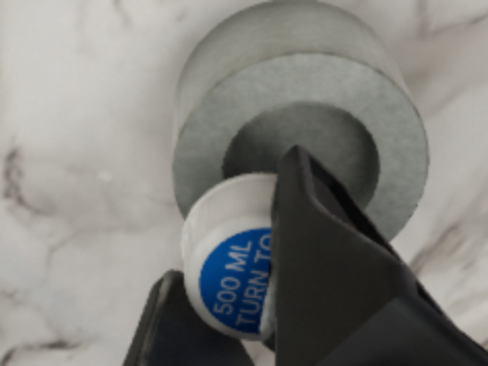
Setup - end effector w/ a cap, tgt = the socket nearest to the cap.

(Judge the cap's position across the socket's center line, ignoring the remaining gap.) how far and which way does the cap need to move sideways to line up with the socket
10.4 mm right
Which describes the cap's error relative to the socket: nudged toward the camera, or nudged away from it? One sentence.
It's nudged away from the camera.
